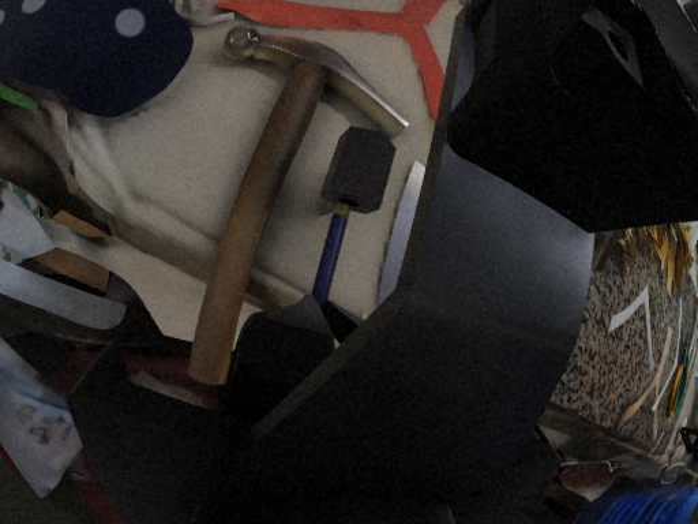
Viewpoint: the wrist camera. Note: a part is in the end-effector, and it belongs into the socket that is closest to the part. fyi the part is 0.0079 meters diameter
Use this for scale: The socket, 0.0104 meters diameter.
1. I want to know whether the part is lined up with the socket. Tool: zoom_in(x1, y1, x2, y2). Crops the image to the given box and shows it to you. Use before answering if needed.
zoom_in(300, 130, 440, 270)
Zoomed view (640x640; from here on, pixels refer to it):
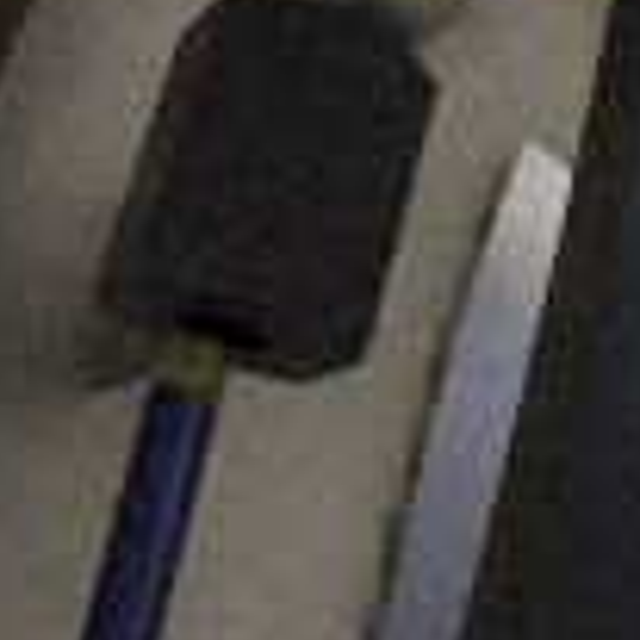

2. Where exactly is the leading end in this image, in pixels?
[198, 346]

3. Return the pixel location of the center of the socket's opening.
[223, 332]

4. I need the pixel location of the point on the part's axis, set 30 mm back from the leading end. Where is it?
[129, 604]

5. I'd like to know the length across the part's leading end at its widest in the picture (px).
72 px

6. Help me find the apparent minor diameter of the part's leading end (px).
29 px

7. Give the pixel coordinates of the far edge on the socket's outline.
[219, 345]

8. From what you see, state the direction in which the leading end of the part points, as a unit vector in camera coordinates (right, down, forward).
[0.23, -0.94, 0.25]

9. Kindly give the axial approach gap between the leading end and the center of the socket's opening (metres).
0.002 m

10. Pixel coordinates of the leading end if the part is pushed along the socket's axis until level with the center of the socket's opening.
[202, 333]

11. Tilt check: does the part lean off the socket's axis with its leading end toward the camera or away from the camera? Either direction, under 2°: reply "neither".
Away

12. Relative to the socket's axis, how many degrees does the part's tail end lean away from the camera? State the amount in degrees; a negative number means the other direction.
-8

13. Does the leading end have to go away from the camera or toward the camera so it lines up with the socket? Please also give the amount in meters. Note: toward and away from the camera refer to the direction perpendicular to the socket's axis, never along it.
Unclear from this view: probably between 0.009 m toward and 0.002 m away. I'd look again from closer, or from another side.
